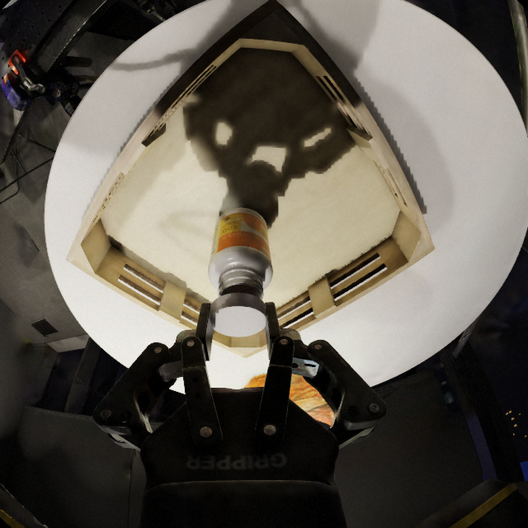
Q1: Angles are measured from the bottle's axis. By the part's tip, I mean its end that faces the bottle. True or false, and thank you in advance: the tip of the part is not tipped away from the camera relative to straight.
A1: True
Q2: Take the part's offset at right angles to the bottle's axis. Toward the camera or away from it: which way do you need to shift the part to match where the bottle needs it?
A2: Away
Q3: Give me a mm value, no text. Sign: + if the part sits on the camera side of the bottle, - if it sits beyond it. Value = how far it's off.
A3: 8
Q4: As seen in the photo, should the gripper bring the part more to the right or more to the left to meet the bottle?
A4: It should bring it more to the right.
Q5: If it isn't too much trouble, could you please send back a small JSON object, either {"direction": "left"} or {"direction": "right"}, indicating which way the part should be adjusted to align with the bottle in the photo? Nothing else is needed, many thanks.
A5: {"direction": "right"}
